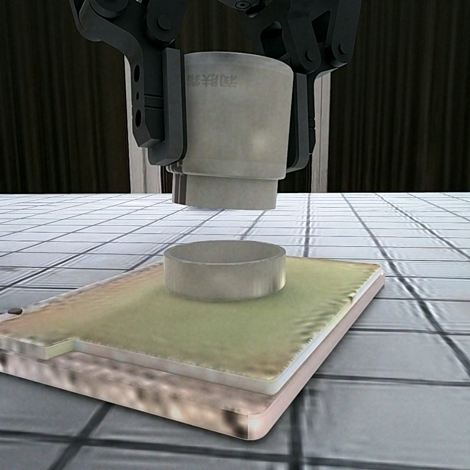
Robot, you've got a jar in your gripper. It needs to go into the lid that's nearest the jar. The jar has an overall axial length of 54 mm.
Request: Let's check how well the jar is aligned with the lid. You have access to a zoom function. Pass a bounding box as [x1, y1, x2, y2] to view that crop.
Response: [100, 30, 380, 310]
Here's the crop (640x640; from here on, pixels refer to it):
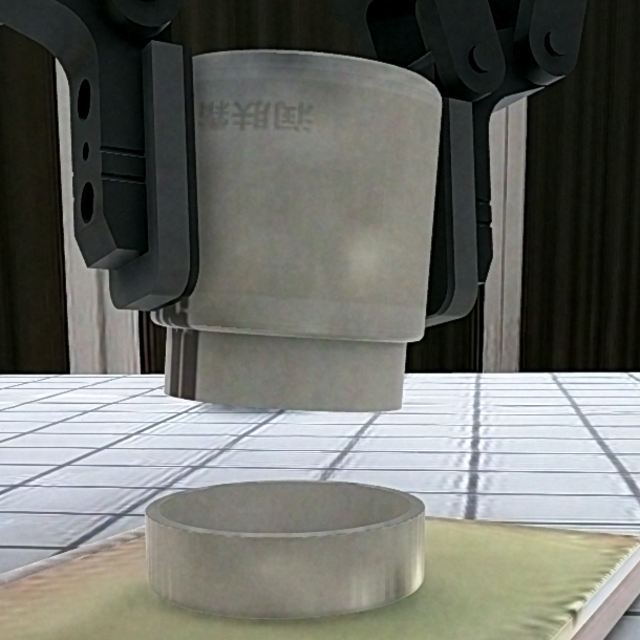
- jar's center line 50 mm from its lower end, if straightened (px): (278, 103)
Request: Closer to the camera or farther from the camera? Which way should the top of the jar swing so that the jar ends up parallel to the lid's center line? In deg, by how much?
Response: closer, 1.7°
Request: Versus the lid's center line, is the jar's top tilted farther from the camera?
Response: yes
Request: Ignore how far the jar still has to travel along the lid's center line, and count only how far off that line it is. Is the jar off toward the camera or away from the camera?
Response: away from the camera
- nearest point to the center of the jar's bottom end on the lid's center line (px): (283, 406)
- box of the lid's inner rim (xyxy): [158, 481, 411, 533]
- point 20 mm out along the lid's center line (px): (283, 386)
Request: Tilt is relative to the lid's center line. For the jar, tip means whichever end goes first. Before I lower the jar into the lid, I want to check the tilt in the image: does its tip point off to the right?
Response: No
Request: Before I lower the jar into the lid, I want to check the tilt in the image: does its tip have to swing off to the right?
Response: Yes
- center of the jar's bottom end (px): (283, 399)
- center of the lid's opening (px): (285, 504)
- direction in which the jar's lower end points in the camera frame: [-0.06, 0.99, 0.14]
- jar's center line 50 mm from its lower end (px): (301, 105)
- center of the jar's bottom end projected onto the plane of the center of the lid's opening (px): (284, 491)
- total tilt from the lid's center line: 4.8°
